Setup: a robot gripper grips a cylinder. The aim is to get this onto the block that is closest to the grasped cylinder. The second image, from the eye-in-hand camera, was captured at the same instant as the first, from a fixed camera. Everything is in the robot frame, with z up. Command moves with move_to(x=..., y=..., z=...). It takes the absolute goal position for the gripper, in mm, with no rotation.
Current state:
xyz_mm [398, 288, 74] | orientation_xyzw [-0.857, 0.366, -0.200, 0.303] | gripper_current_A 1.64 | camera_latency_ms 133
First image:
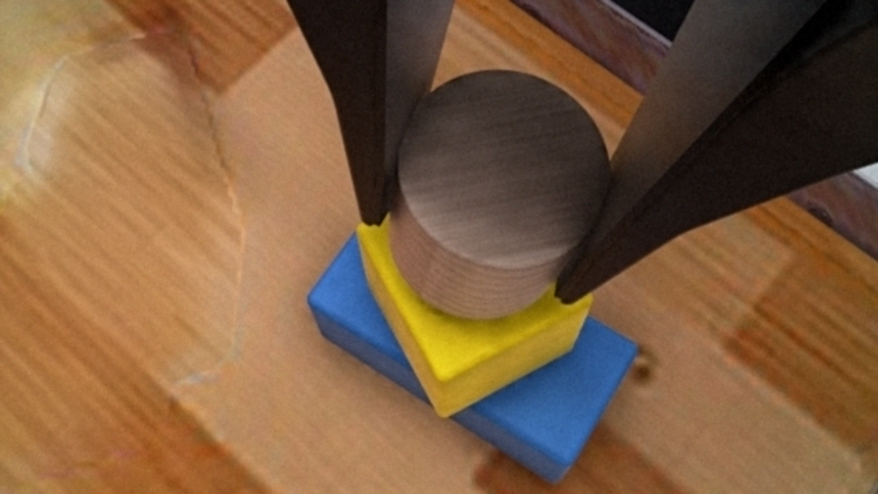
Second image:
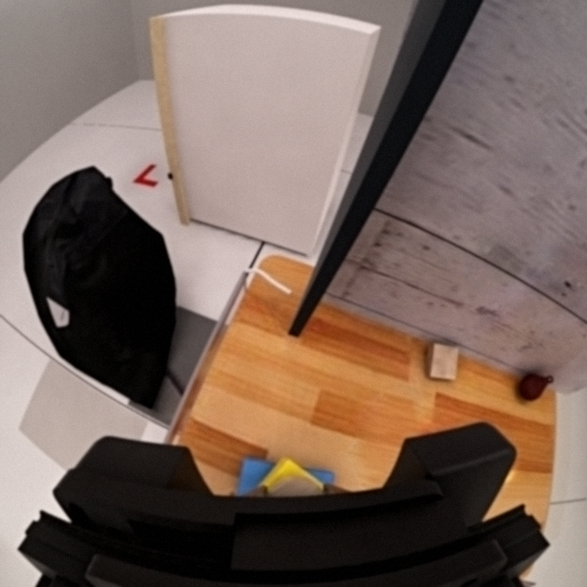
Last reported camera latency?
133 ms
